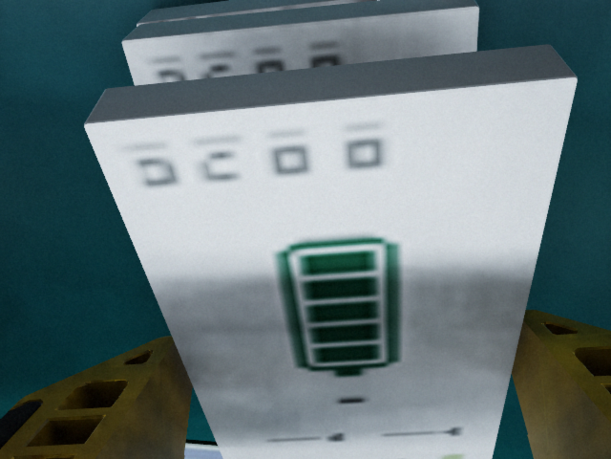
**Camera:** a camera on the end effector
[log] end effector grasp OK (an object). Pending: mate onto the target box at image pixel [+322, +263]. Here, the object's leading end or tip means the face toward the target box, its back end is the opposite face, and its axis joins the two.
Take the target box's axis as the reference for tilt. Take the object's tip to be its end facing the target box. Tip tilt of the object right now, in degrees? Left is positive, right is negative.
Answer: +4°

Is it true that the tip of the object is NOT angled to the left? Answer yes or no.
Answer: no

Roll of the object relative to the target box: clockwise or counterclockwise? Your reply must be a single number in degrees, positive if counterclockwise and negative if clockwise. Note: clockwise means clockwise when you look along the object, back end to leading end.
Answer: -1

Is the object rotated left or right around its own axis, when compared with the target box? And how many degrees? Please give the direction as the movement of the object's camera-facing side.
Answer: 1° right

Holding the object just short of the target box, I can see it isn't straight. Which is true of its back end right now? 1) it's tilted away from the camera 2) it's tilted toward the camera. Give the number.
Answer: 1

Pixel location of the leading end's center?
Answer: (344, 314)

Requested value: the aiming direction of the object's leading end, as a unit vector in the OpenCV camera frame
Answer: [0.01, -0.65, 0.76]

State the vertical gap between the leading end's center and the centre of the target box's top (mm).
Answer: 20.7

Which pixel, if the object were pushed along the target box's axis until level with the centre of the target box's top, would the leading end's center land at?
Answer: (345, 262)

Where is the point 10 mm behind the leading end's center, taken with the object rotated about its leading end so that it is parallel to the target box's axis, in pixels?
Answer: (343, 344)
